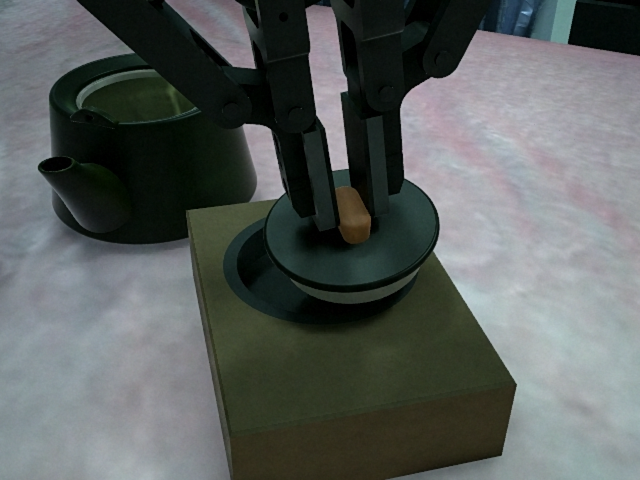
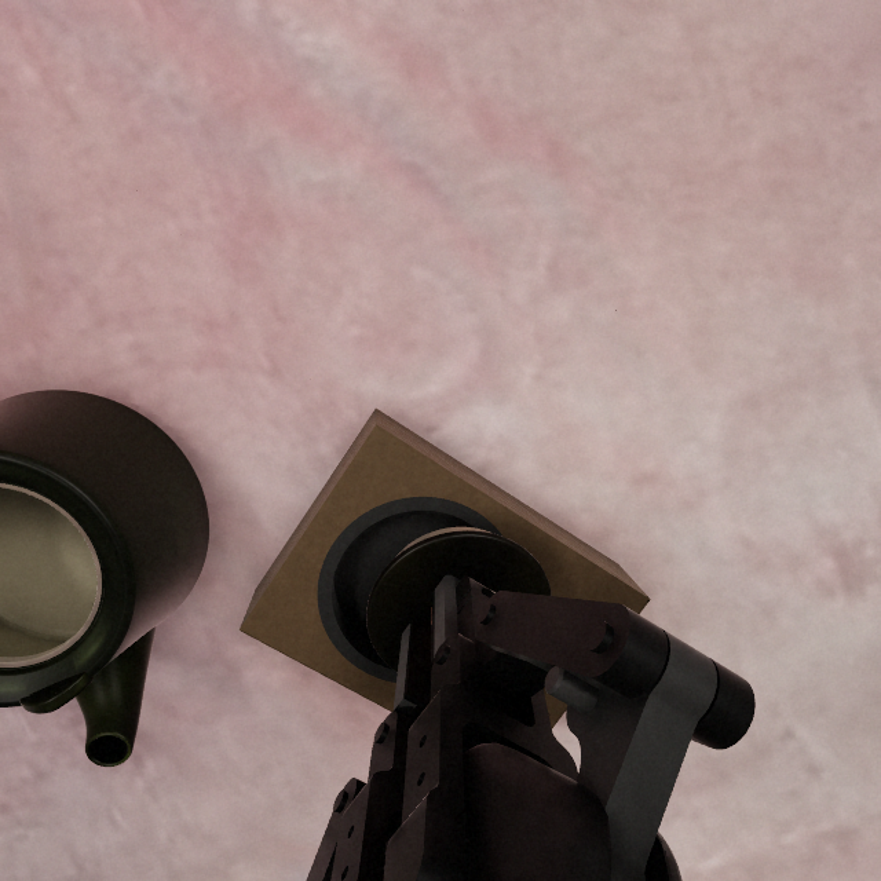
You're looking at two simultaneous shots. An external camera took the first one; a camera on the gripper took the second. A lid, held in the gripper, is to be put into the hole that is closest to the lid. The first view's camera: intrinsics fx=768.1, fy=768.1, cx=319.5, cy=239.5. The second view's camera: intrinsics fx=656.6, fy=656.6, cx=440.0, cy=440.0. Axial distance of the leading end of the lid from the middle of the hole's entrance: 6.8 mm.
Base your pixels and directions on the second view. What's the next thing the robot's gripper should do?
Swing the lid's rear end 10° nearer to the camera, pivoting on its leading end. Shift the lid 11.8 mm to the left and 1.9 mm further from the camera. Then guide it straight in.
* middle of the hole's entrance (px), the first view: (320, 259)
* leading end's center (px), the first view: (353, 251)
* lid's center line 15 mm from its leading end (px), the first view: (350, 219)
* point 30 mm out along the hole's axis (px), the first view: (321, 187)
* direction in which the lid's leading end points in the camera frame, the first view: [0.09, 0.72, 0.69]
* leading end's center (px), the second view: (454, 589)
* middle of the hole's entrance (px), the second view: (419, 593)
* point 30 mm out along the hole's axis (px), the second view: (426, 638)
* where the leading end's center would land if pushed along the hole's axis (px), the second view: (452, 581)
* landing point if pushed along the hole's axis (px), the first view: (352, 267)
